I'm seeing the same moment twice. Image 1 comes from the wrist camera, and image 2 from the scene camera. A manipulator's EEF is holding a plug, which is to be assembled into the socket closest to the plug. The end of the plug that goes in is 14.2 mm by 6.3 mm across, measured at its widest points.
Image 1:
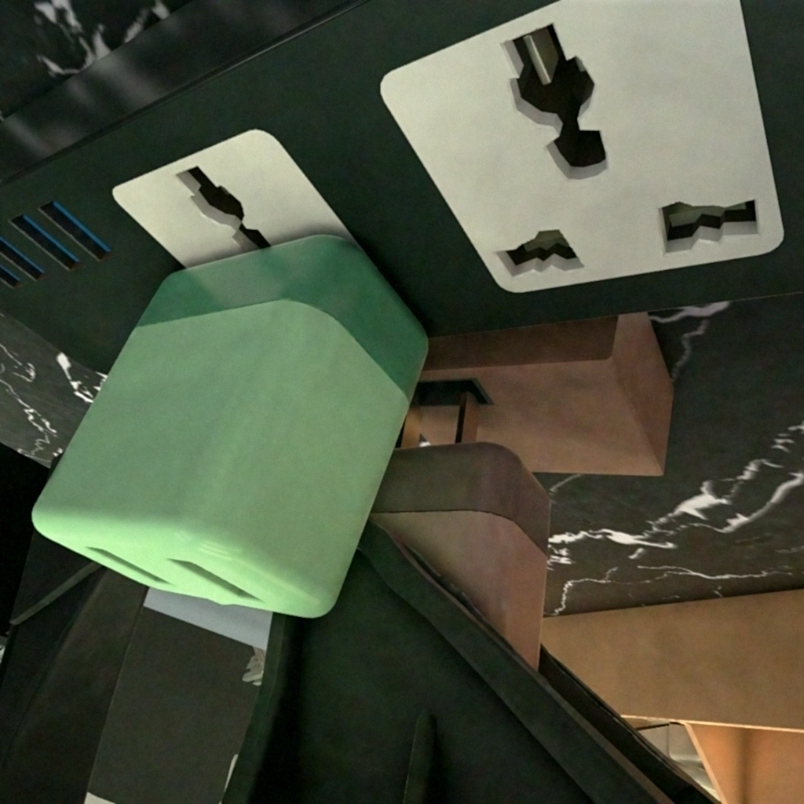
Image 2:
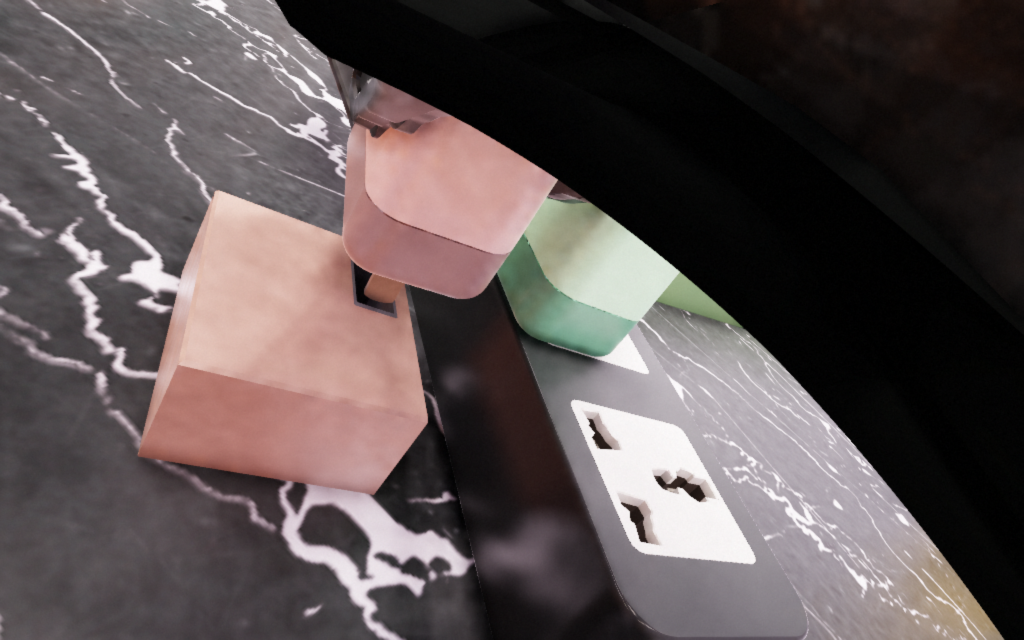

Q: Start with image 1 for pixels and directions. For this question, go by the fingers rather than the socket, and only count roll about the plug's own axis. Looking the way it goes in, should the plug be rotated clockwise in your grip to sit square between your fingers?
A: No
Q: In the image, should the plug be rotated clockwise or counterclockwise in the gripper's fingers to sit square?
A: counterclockwise
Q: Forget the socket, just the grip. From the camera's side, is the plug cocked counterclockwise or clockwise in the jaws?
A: clockwise
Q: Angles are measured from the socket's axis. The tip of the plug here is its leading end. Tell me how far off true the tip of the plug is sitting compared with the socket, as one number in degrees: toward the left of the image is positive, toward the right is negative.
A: 8°
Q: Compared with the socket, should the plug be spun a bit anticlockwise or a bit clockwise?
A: anticlockwise
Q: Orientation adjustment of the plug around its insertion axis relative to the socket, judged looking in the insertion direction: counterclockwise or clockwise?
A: counterclockwise
